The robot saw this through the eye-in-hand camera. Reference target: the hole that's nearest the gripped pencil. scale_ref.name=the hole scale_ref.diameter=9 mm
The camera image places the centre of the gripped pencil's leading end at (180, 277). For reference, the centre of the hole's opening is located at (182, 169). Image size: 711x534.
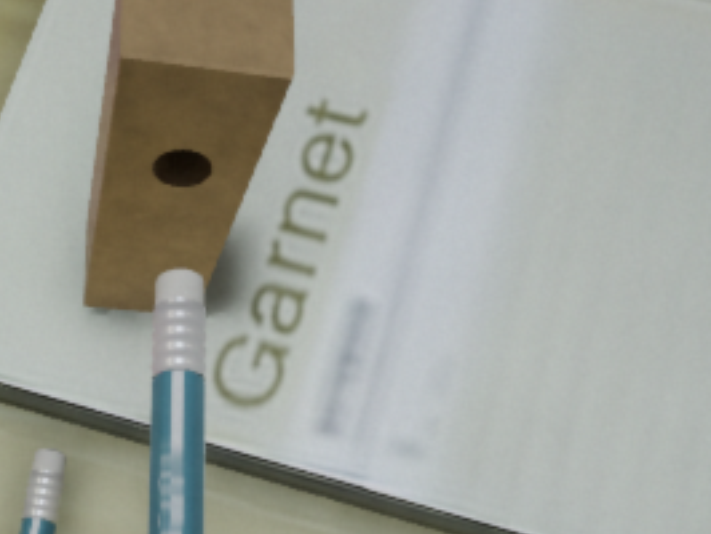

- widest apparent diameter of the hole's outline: 60 px
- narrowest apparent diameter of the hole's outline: 37 px
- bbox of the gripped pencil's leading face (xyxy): [156, 265, 204, 289]
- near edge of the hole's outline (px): (182, 149)
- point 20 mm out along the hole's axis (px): (180, 289)
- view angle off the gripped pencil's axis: 60°
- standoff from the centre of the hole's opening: 22 mm
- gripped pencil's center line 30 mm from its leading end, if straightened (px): (177, 486)
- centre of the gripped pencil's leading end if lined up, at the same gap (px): (180, 300)
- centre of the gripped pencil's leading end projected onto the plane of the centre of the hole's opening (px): (182, 140)

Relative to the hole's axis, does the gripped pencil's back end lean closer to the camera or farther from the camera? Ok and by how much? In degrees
0°

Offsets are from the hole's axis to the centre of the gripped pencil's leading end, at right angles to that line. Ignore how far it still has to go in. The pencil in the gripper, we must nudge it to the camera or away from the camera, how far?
Away from the camera, 7 mm.

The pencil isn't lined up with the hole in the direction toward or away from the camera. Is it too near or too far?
Too near
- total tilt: 0°
